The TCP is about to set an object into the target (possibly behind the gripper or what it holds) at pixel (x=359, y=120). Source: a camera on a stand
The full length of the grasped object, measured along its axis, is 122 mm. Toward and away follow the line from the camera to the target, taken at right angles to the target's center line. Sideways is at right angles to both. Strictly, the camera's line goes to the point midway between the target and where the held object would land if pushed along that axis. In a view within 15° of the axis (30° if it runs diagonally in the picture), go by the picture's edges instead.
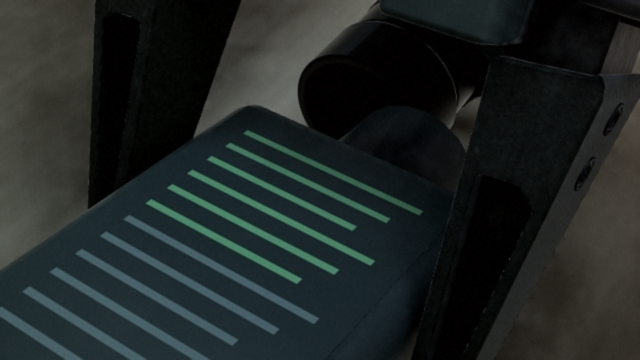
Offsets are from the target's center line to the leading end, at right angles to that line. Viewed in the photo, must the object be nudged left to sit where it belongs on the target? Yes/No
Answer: Yes
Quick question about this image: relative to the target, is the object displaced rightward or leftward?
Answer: It's displaced rightward.
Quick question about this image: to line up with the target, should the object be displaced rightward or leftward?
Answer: It should be displaced leftward.
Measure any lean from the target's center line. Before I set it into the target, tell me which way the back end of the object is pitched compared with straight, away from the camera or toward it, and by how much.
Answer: Toward the camera by 8.5°
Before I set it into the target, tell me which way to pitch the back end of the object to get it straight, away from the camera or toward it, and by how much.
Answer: Away from the camera by 8.5°
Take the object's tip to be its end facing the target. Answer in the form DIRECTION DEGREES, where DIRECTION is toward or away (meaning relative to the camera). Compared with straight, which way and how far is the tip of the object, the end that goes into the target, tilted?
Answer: away 8.5
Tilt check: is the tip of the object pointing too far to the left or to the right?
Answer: right
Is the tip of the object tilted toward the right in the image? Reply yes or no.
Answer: yes
